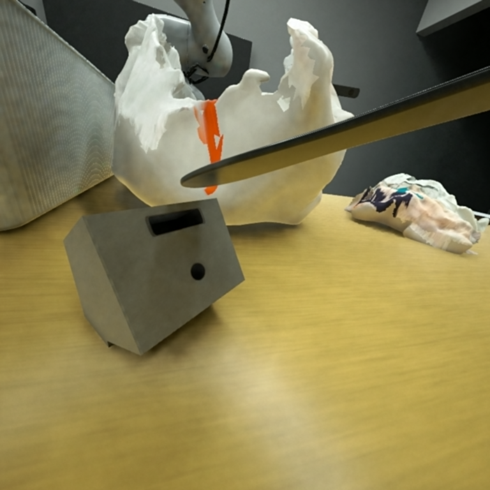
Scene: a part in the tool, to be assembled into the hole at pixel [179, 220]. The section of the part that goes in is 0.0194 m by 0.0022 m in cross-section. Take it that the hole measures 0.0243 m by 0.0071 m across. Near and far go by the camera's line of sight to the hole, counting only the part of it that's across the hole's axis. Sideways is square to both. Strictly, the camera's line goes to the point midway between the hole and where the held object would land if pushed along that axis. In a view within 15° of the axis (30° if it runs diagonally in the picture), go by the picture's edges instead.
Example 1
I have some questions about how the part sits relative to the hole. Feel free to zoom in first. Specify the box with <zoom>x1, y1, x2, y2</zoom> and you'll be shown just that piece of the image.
<zoom>100, 30, 360, 290</zoom>
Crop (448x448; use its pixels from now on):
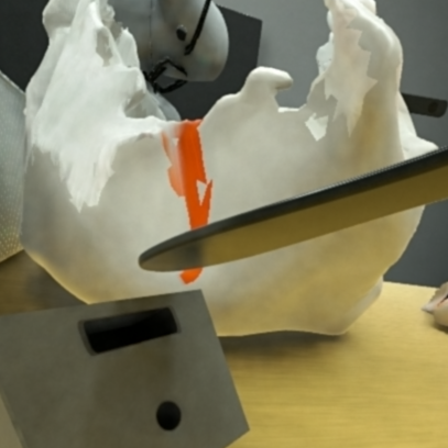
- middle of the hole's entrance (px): (136, 327)
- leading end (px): (150, 267)
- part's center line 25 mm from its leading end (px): (222, 245)
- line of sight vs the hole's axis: 36 deg
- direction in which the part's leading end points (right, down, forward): [-0.78, 0.00, 0.62]
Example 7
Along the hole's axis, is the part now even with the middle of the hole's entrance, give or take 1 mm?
yes
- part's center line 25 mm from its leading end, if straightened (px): (218, 221)
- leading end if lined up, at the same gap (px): (137, 327)
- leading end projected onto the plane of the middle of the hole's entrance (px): (149, 268)
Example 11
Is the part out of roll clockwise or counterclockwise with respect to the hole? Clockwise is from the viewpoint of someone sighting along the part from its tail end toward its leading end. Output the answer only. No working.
clockwise
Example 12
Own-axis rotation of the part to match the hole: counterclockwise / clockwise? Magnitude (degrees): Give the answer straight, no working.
9 deg counterclockwise
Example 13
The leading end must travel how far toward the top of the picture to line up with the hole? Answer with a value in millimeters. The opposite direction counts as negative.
-10.3
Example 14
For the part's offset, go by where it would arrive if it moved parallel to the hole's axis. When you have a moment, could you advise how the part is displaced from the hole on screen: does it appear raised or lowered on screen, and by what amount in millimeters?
Raised, 10.3 mm
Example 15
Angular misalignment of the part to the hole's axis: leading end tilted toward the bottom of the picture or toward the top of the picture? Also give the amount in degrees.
10 deg up
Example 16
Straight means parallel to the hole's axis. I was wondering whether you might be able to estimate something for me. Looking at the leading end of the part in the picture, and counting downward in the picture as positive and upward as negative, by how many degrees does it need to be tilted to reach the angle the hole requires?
+10°
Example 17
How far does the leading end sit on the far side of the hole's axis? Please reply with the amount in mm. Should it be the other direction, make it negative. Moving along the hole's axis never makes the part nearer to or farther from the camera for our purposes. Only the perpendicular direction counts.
13.8
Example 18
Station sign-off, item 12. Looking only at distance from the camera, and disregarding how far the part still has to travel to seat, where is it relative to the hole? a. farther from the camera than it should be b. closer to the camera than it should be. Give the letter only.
a
